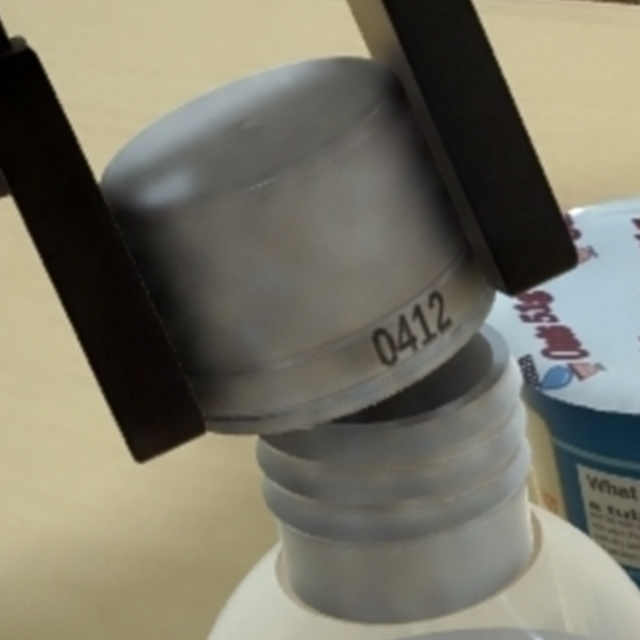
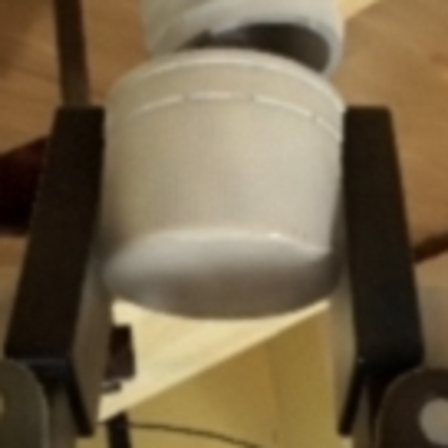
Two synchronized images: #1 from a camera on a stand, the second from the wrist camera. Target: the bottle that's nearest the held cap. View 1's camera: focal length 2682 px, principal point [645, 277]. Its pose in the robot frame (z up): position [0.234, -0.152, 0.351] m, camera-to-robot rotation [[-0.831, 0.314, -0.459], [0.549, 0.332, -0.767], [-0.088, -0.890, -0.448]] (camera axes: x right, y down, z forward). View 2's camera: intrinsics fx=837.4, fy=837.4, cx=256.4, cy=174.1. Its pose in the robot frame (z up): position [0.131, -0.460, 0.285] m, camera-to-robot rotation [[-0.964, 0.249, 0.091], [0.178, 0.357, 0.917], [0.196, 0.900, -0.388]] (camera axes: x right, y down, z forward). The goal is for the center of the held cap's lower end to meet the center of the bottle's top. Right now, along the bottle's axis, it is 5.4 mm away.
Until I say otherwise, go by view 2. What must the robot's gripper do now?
Swing the held cap's back end 11° to the right and 6° further from the camera, pivoting on its leading end. Shift the held cap 4.8 mm to the right and 2.4 mm nearer to the camera. Then push it straight on.
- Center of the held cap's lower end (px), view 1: [336, 342]
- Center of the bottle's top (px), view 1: [381, 367]
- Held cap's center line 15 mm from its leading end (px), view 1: [279, 205]
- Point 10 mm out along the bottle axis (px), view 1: [367, 276]
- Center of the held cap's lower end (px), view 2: [225, 120]
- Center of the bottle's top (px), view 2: [251, 69]
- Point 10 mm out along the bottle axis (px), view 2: [266, 135]
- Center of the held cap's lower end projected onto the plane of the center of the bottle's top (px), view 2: [218, 85]
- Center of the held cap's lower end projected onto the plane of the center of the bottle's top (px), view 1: [344, 391]
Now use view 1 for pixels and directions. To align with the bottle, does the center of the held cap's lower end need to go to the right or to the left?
Right
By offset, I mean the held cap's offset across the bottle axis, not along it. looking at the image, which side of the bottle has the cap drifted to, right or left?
left
